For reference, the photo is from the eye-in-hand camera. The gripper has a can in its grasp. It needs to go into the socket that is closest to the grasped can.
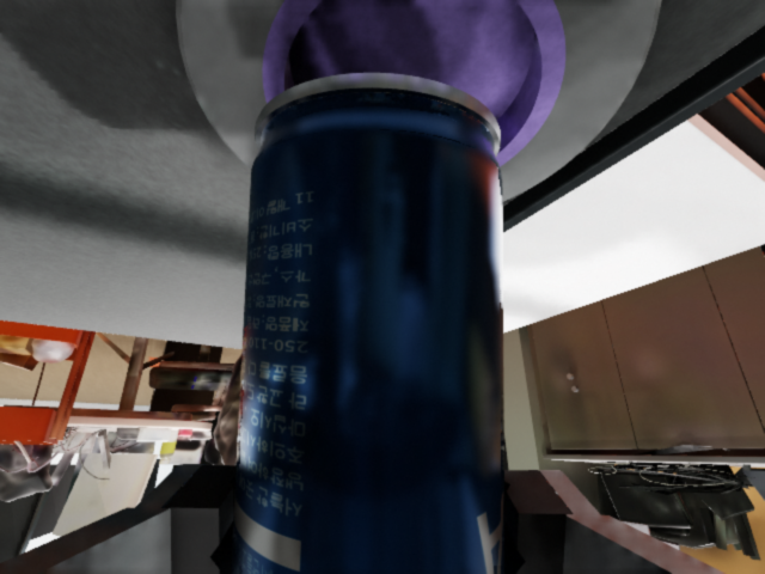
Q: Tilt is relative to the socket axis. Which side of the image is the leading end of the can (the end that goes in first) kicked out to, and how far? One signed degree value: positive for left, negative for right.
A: -2°
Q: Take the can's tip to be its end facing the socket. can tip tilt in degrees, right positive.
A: 2
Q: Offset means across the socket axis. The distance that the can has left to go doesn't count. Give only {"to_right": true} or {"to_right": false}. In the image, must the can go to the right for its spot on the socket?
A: {"to_right": true}
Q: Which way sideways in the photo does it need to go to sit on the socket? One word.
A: right
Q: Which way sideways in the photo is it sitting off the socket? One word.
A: left
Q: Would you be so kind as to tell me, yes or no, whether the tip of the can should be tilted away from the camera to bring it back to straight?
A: Yes
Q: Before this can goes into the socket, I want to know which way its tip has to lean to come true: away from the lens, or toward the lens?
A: Away from the lens
